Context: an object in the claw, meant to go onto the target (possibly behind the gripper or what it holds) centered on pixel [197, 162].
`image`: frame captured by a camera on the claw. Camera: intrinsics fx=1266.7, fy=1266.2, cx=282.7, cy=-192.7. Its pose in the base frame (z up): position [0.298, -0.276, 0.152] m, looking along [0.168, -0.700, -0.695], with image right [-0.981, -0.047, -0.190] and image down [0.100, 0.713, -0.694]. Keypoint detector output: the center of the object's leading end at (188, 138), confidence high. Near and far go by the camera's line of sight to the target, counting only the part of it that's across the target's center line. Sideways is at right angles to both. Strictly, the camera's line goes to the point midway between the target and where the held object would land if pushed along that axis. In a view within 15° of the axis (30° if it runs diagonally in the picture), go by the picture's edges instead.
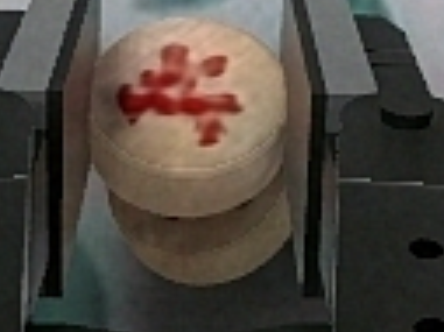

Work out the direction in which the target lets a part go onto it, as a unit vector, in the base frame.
[0.00, 0.00, -1.00]

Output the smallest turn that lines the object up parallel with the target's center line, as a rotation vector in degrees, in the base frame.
[-10, 14, 0]

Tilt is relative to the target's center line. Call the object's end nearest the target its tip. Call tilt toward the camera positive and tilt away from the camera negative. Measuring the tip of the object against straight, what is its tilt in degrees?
+3°

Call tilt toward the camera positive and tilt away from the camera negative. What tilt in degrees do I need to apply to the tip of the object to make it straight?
-3°

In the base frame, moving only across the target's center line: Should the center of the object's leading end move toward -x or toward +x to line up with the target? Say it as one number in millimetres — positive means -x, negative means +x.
0
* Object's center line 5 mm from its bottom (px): (188, 111)
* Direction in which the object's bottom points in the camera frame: [-0.06, 0.81, 0.58]
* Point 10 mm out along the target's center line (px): (178, 121)
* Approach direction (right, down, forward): [0.19, 0.69, 0.69]
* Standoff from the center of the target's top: 6 mm
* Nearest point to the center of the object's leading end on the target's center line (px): (185, 137)
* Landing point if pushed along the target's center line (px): (199, 163)
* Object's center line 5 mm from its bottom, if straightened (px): (178, 117)
